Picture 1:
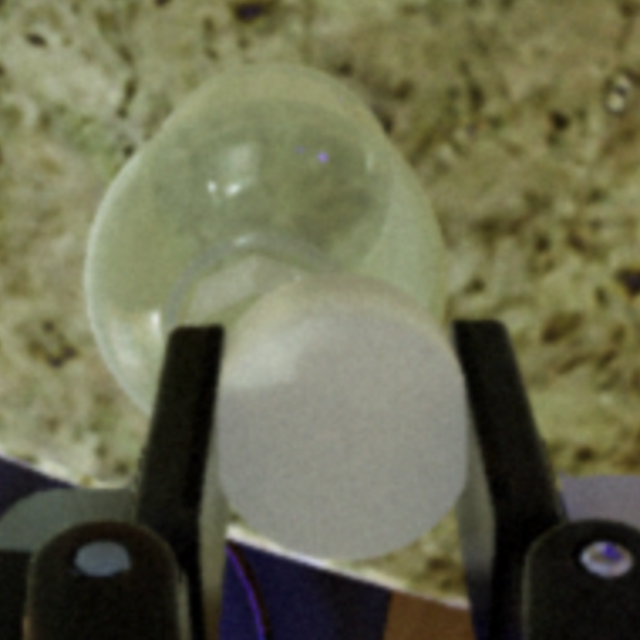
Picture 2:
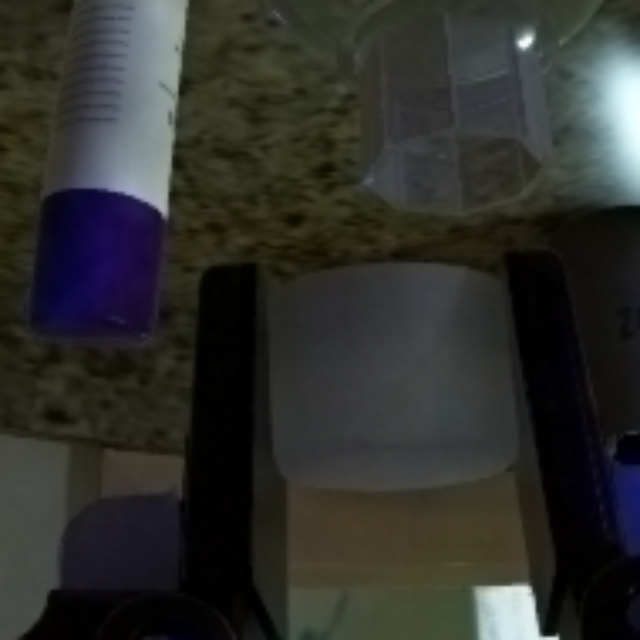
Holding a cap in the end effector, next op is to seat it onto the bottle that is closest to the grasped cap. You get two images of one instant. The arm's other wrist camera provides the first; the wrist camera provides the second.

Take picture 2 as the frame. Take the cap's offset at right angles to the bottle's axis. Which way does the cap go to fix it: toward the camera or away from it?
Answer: Toward the camera, 1.9 mm.
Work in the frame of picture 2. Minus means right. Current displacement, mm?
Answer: 9.3 mm
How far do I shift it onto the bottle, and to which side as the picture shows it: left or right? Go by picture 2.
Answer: 9.3 mm to the right
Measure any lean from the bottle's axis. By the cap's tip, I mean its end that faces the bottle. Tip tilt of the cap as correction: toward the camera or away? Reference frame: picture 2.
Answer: As correction, the tip should be tilted 2° away from the camera.
